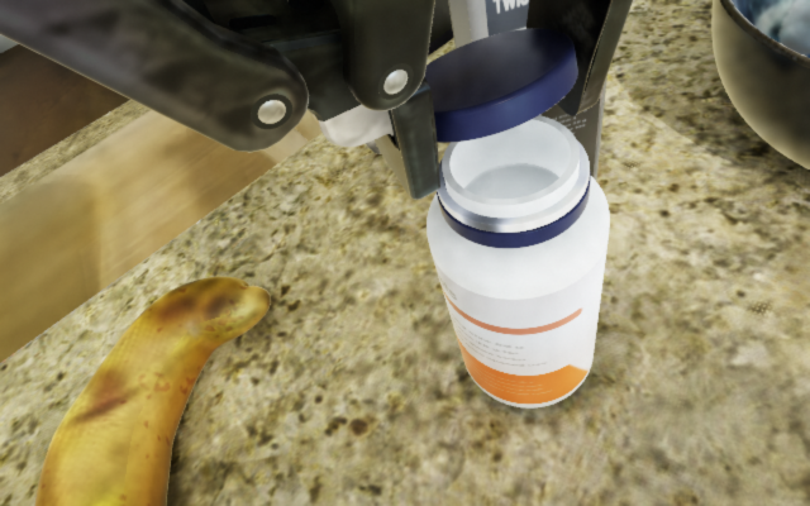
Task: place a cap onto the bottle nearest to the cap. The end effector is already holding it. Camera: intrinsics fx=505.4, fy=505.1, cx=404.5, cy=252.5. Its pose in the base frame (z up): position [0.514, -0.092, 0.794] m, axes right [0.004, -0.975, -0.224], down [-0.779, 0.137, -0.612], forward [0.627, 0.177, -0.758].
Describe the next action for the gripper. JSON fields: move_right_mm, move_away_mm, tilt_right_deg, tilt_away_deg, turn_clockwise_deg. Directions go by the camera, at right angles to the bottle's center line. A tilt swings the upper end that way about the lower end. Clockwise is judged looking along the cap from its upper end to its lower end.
{"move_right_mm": 3.3, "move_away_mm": -1.5, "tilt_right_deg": 8, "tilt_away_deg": -11, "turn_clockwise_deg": 0}

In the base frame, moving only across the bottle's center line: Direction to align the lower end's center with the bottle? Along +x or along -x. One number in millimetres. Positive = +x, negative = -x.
-1.7

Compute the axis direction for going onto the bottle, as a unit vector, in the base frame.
[0.00, 0.00, -1.00]

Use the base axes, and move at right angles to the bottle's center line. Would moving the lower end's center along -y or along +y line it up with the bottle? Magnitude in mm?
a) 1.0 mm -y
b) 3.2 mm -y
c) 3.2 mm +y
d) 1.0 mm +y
b

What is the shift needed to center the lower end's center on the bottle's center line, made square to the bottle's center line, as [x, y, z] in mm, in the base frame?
[-1.7, -3.2, 0.0]
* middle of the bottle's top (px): (508, 155)
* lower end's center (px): (487, 95)
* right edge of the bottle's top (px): (579, 146)
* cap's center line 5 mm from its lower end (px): (481, 74)
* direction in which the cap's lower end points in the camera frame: [0.35, 0.73, 0.58]
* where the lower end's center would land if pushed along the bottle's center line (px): (494, 153)
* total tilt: 14.1°
